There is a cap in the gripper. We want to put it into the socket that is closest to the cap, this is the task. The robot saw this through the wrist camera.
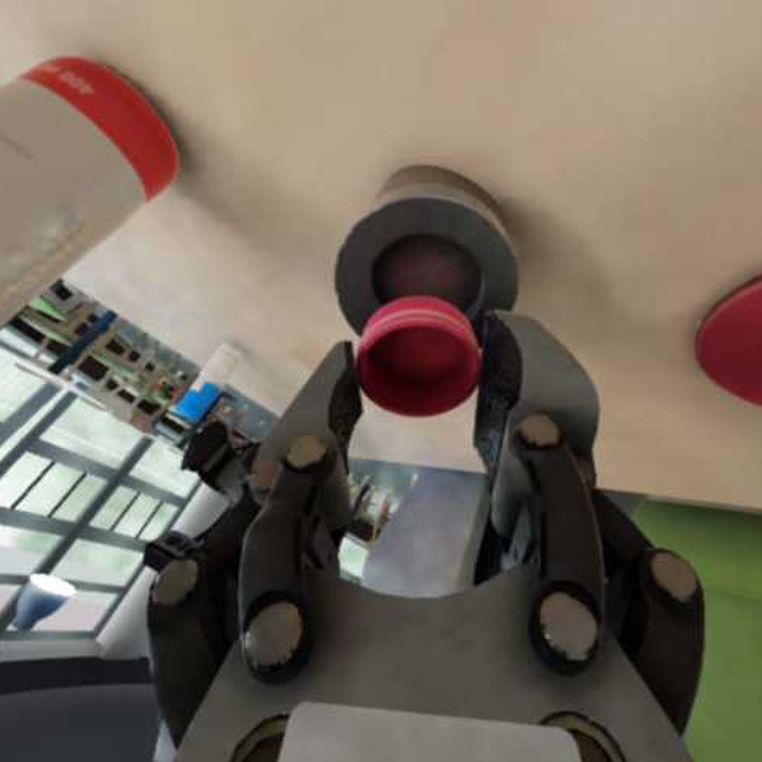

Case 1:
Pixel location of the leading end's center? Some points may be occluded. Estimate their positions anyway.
x=418, y=341

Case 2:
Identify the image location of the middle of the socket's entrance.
x=424, y=290

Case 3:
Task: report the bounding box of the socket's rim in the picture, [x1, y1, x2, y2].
[366, 232, 484, 340]

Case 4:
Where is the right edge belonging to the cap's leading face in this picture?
x=471, y=344

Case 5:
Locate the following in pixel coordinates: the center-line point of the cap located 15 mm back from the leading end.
x=418, y=368

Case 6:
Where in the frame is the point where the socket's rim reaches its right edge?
x=483, y=295

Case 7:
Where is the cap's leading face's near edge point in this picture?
x=422, y=294

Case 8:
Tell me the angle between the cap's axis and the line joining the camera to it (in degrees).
35.6°

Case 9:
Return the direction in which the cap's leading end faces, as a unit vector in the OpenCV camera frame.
[0.00, -0.56, 0.83]

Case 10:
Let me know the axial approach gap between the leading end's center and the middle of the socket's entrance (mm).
8.5 mm

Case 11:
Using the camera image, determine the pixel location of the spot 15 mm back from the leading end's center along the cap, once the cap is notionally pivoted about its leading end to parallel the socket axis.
x=415, y=366

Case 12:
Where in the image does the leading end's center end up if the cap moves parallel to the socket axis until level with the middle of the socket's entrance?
x=419, y=329

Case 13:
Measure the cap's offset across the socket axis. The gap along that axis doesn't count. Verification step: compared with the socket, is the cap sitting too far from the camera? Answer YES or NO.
YES

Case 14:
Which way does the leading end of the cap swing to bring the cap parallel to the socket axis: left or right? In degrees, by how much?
right, 3.8°

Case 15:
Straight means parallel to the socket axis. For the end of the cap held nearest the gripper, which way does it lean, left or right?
right

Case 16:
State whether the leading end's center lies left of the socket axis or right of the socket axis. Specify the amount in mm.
left, 0.7 mm

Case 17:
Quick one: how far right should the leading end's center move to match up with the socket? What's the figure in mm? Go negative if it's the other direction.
0.7
